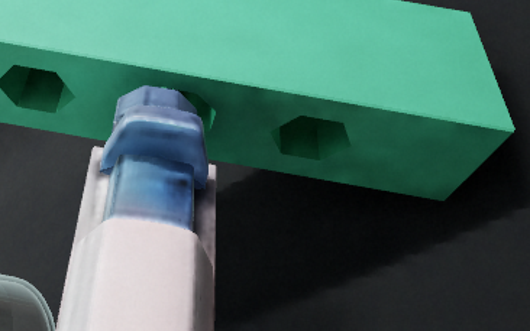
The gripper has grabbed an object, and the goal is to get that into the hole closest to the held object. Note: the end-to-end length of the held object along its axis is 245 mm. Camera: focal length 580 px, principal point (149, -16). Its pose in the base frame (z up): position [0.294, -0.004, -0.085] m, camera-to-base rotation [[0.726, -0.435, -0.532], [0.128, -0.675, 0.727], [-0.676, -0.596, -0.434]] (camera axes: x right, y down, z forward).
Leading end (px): (156, 113)
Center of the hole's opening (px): (172, 114)
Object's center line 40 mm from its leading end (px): (136, 301)
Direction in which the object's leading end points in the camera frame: [0.09, -0.59, 0.80]
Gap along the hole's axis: 5 mm
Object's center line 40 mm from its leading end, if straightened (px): (127, 311)
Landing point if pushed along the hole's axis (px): (158, 95)
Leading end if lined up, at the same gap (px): (170, 131)
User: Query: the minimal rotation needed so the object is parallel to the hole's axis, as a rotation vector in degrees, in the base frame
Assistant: [3, 0, -6]
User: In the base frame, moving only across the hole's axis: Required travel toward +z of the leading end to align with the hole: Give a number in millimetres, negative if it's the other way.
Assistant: -7
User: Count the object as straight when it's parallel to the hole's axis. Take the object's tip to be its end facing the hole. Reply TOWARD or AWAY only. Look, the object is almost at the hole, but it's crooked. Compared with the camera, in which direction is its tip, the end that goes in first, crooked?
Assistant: AWAY
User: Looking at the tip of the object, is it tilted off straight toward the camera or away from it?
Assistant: Away
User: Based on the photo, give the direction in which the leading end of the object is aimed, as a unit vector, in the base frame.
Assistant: [-0.10, 0.99, -0.06]
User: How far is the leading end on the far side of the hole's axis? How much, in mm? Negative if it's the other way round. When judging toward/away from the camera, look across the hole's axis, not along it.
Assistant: -6
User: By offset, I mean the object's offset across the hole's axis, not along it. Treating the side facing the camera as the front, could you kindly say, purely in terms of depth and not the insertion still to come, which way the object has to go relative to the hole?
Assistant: Toward the back
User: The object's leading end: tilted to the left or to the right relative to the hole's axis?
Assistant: Left
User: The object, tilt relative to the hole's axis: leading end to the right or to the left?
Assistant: Left
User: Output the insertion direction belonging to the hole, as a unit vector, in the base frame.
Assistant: [0.00, 1.00, 0.00]
